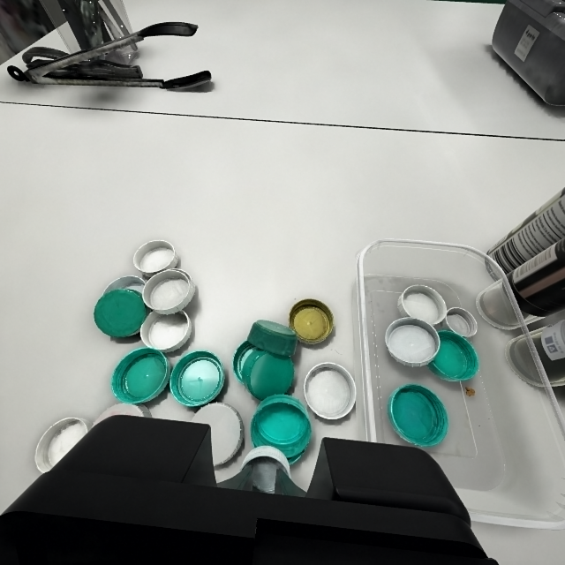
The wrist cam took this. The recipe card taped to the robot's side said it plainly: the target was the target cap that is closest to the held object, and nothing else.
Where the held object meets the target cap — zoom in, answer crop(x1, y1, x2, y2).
crop(190, 360, 350, 520)
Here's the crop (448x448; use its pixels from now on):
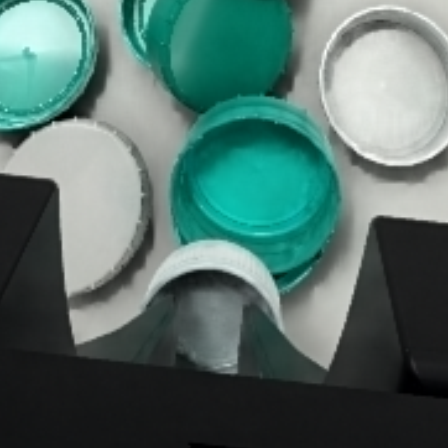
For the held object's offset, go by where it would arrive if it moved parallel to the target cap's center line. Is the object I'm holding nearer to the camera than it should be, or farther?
It's farther than it should be.
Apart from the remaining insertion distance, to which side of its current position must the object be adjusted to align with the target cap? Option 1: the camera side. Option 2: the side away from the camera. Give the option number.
1
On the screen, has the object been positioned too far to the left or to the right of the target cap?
It has been positioned too far to the left.
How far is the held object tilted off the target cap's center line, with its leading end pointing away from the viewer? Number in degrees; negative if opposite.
8
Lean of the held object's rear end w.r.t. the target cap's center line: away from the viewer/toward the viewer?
toward
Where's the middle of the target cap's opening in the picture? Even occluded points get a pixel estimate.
(254, 197)
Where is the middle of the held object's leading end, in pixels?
(214, 301)
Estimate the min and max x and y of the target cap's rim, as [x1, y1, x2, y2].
[173, 119, 336, 273]
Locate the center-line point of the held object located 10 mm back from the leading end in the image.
(208, 341)
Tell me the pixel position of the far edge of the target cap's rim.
(245, 272)
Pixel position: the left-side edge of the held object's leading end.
(149, 291)
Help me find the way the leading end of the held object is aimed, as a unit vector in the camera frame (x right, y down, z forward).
[0.04, 0.02, 1.00]
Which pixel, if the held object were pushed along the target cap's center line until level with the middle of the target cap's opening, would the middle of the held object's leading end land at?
(228, 203)
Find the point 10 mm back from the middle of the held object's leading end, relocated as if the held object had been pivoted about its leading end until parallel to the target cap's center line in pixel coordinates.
(207, 348)
